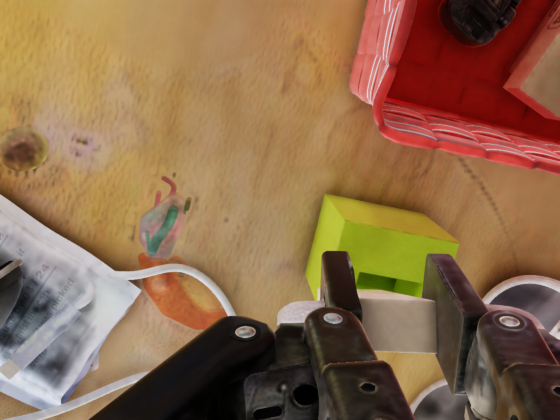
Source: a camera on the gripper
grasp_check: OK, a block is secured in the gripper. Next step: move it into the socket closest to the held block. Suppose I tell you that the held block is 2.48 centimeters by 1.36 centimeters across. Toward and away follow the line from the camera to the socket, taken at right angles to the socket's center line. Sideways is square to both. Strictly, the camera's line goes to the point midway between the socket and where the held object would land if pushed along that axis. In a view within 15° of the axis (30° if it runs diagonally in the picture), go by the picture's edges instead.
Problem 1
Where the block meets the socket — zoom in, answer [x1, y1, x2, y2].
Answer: [260, 150, 530, 420]
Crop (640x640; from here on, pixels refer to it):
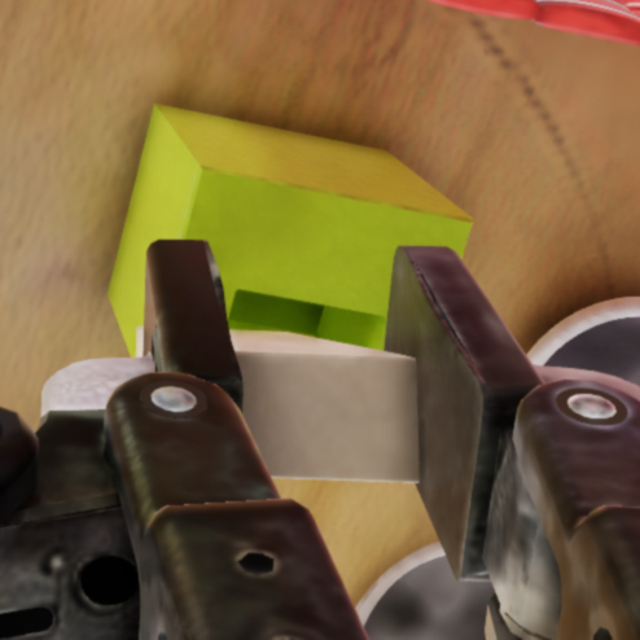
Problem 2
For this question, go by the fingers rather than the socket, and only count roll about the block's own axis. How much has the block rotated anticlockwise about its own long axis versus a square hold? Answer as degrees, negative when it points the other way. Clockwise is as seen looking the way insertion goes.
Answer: -1.1
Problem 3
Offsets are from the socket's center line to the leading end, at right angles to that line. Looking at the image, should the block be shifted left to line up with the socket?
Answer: No
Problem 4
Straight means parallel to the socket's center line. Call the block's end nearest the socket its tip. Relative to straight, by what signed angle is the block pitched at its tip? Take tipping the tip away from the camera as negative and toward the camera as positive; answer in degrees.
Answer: -18.3°
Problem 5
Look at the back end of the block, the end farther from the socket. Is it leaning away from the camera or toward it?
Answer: Toward it
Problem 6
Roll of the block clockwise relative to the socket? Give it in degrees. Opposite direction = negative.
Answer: -9.1
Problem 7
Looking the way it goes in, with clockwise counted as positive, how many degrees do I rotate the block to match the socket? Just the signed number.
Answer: +9.1
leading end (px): [210, 370]
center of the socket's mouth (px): [300, 344]
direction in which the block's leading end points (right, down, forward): [-0.04, 0.09, 0.99]
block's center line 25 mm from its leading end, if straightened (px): [245, 439]
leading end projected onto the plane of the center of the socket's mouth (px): [204, 357]
